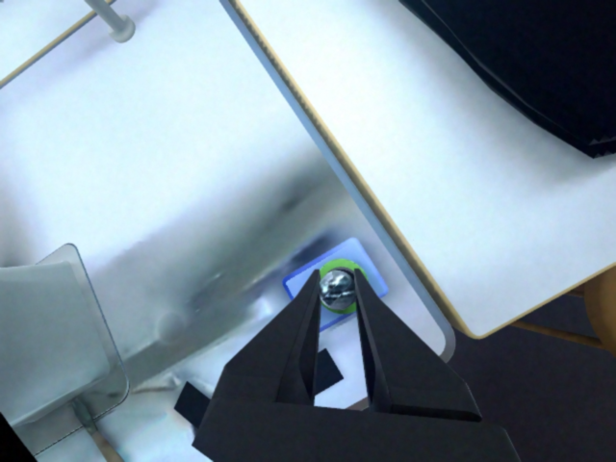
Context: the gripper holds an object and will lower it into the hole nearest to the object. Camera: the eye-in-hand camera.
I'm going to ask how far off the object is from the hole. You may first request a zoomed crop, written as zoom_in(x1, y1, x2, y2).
zoom_in(280, 240, 380, 340)
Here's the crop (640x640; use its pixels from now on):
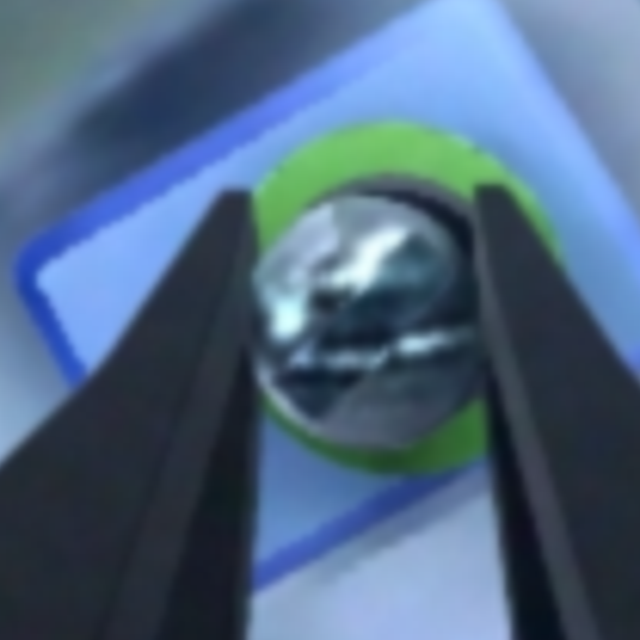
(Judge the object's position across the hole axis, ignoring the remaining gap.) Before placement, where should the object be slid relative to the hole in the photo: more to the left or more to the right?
It should be slid more to the right.
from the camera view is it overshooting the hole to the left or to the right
to the left
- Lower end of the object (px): (367, 312)
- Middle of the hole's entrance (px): (393, 299)
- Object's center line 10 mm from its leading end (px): (365, 326)
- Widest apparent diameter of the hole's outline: 225 px
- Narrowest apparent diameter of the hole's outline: 215 px
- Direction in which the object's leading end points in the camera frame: [0.16, 0.15, 0.98]
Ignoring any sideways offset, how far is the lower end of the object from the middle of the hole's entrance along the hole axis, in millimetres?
Unclear when looking along the axis: roughly 6 to 21 mm. A side view would help.
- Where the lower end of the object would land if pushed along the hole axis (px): (366, 294)
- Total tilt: 3.4 deg
